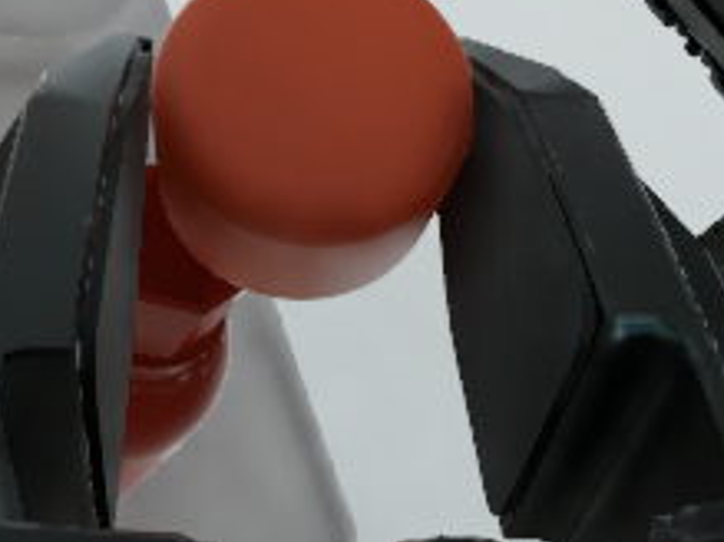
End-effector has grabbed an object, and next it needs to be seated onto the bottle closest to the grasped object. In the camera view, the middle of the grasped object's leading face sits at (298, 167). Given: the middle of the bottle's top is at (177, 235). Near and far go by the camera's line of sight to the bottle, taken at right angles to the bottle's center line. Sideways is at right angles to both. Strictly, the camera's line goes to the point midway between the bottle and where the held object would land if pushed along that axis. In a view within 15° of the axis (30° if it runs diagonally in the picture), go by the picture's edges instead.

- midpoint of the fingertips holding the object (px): (300, 54)
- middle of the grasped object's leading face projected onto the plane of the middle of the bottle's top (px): (184, 312)
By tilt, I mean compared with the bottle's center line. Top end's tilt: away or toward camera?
toward
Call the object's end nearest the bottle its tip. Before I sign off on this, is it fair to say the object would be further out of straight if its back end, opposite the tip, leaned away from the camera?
No
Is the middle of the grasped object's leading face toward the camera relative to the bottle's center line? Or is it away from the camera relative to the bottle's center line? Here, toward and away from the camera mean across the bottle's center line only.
toward
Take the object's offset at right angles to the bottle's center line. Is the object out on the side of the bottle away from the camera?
No
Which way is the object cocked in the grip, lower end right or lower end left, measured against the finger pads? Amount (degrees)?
left, 1 deg
